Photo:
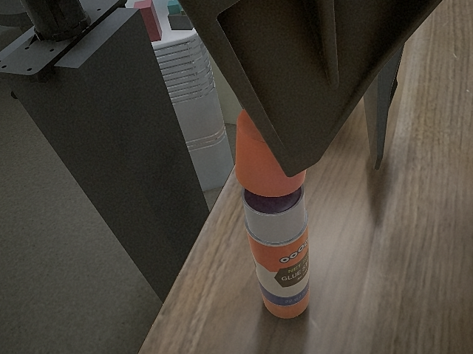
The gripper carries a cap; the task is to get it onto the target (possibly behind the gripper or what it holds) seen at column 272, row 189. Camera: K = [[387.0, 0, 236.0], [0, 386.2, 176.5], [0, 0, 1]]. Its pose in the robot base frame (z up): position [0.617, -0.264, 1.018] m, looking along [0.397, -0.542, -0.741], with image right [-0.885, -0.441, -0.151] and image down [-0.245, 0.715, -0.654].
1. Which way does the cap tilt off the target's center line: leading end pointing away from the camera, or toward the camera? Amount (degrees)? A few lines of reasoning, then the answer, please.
Leading end at (270, 171)
10 mm back along its center line: (272, 152)
If it were straight, that would be at (267, 153)
The difference has a component of 1.0 px away from the camera
At about 1.92 px/mm, that's 1.0 / 1.92 = 0.5 mm
Its top leans asin(0.5 / 10) = 3° that way, so its leading end points toward the camera
Final answer: Toward, 3 degrees
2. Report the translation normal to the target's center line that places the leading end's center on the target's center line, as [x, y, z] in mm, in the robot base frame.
[-2.4, 4.7, 0.0]
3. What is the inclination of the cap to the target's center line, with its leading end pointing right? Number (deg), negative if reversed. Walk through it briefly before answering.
Leading end at (270, 171)
10 mm back along its center line: (272, 152)
If it were straight, that would be at (267, 153)
The difference has a component of 4.4 px right
At about 2.72 px/mm, that's 4.4 / 2.72 = 1.6 mm
Its top leans asin(1.6 / 10) = 9° that way, so its leading end points left
Final answer: -9
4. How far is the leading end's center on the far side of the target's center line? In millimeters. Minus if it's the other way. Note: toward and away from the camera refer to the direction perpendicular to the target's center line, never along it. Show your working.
Leading end at (270, 171), target at (272, 189)
Gap along the axis ≈ 5.0 mm
Pushed straight on, it lands at (271, 179)
Its miss has a component of 10.2 px away from the camera
Scale that way ≈ 1.94 px/mm
Offset = 10.2 / 1.94 = 5.3 mm
Final answer: 5.3
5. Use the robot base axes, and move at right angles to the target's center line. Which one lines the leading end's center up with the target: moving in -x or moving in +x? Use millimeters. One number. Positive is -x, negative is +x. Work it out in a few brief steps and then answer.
Move right ≈ -0.1 mm, along [-0.88, -0.48, 0.00]
Move away from the camera ≈ -5.3 mm, along [0.48, -0.88, 0.00]
x: -0.1 × -0.88 + -5.3 × 0.48 = -2.5 mm
Final answer: 2.5
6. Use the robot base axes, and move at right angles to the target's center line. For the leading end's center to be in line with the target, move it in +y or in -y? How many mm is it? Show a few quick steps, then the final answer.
Move right ≈ -0.1 mm, along [-0.88, -0.48, 0.00]
Move away from the camera ≈ -5.3 mm, along [0.48, -0.88, 0.00]
y: -0.1 × -0.48 + -5.3 × -0.88 = 4.7 mm
Final answer: +y, 4.7 mm
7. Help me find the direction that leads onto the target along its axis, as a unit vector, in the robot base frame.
[0.00, 0.00, -1.00]
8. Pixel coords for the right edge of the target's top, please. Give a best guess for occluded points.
(304, 185)
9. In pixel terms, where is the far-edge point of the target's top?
(269, 166)
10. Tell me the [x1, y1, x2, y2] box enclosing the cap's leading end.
[235, 148, 305, 197]
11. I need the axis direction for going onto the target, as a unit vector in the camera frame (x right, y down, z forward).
[0.15, 0.65, 0.74]
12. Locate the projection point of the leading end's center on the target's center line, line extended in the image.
(271, 181)
